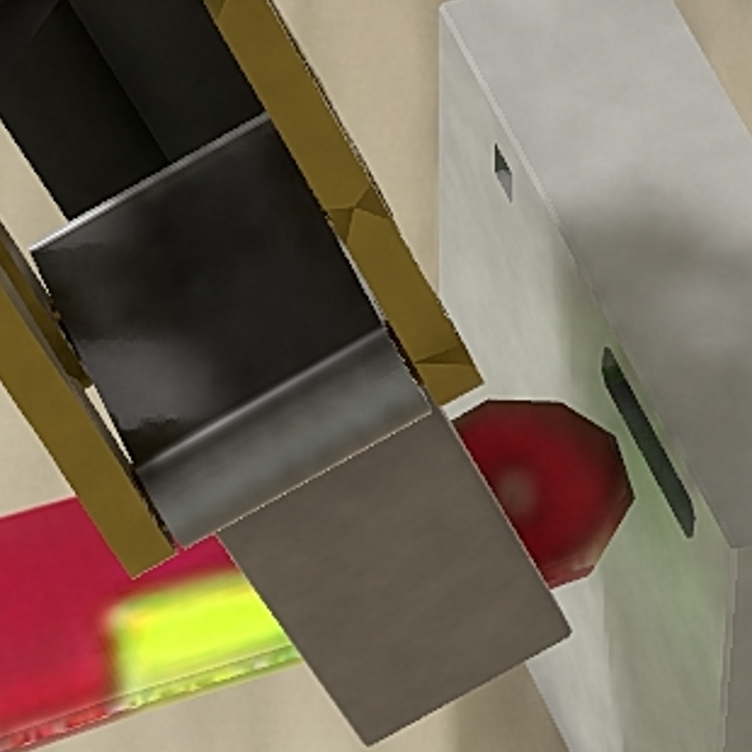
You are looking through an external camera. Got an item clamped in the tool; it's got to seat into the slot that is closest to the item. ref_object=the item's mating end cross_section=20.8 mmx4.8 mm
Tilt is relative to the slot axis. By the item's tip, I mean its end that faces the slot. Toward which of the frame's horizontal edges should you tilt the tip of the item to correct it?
Toward the top edge
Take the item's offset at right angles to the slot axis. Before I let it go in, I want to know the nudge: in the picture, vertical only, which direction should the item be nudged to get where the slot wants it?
Up
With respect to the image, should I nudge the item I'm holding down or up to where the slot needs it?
up
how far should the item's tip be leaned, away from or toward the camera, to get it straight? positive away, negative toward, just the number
-3°
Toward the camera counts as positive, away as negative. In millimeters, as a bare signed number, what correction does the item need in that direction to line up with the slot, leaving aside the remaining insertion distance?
-1.5
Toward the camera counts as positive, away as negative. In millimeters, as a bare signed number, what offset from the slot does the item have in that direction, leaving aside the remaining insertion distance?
1.5
